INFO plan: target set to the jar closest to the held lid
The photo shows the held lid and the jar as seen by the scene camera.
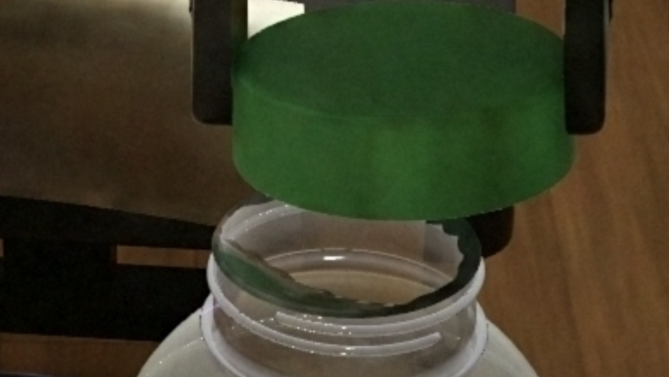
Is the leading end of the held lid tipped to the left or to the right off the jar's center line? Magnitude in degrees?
2.9 degrees right
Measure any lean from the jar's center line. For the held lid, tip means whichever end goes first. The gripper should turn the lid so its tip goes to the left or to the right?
So the tip goes to the left.
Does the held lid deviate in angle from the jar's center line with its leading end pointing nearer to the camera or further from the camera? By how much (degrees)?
6.5 degrees nearer
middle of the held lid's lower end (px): (403, 152)
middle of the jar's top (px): (345, 242)
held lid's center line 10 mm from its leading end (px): (403, 99)
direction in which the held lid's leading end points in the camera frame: [0.04, 0.94, 0.34]
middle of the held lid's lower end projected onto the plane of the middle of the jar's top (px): (399, 243)
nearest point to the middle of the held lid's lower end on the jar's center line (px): (348, 151)
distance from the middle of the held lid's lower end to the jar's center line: 9.8 mm
